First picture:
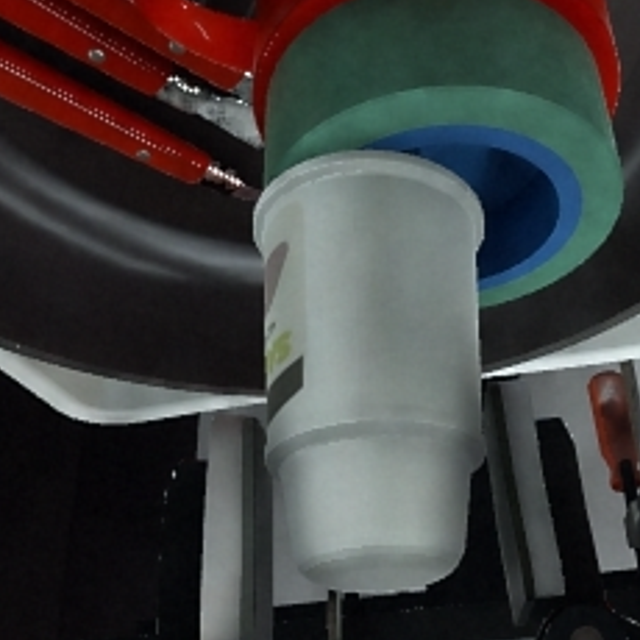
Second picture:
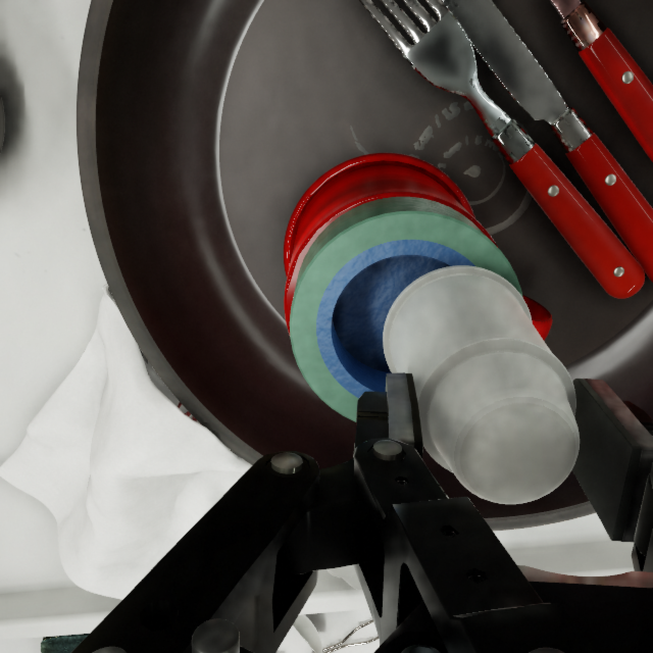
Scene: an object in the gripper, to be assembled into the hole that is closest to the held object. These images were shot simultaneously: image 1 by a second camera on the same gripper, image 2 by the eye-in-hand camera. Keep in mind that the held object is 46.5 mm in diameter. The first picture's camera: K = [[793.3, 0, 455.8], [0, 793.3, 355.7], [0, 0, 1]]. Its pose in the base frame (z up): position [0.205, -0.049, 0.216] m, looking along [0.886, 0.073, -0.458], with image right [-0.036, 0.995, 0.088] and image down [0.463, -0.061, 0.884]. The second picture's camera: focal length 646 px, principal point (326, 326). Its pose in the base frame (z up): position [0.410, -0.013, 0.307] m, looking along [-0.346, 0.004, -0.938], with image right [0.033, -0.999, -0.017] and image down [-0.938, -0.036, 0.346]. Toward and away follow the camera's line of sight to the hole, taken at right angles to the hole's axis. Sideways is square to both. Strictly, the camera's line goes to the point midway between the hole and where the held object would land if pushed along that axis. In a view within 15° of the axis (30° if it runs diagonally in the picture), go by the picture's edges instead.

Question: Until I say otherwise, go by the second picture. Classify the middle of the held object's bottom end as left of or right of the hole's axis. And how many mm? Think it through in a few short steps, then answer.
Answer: Leading end at (456, 336), hole at (406, 328)
Gap along the axis ≈ 1.1 mm
Pushed straight in, it lands at (455, 335)
Its miss has a component of 43.3 px right
Scale that way ≈ 3.2 px/mm
Offset = 43.3 / 3.2 = 13.5 mm
So: right, 13.5 mm

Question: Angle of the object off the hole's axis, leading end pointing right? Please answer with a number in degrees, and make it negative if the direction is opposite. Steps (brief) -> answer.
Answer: Leading end at (456, 336)
50 mm back along its center line: (494, 410)
If it were straight, that would be at (491, 410)
The difference has a component of 2.7 px right
At about 4.2 px/mm, that's 2.7 / 4.2 = 0.6 mm
Its rear end leans asin(0.6 / 50) = 1° that way, so its leading end points left
So: -1

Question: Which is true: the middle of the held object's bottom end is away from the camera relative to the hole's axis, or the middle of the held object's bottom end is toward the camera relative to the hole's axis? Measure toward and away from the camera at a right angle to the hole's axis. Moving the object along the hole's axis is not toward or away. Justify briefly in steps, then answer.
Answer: The second picture: leading end at (456, 336), hole at (406, 328)
The first picture: leading end at (370, 226), hole at (445, 223)
Let g be the gap along the axis, d the offset away from the second picture's camera, and s the offset to the right in the second picture
s ≈ 13.6 mm
In the second picture it looks 6.6 mm out along the axis: 0.36 g + 0.93 d - 0.08 s = 6.6
In the first picture it looks -0.9 mm out along the axis: 0.8 g - 0.56 d + 0.2 s = -0.9
Solving: g = 1.0 mm, d = 7.9 mm
So: away
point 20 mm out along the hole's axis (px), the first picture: (453, 305)
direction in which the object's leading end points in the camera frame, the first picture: [-0.07, -0.89, 0.46]
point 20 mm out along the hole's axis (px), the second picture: (413, 353)
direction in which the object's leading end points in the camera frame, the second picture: [0.00, -0.35, 0.94]
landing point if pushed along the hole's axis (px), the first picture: (370, 222)

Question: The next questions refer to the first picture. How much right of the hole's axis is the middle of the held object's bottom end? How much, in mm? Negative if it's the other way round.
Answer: -15.6
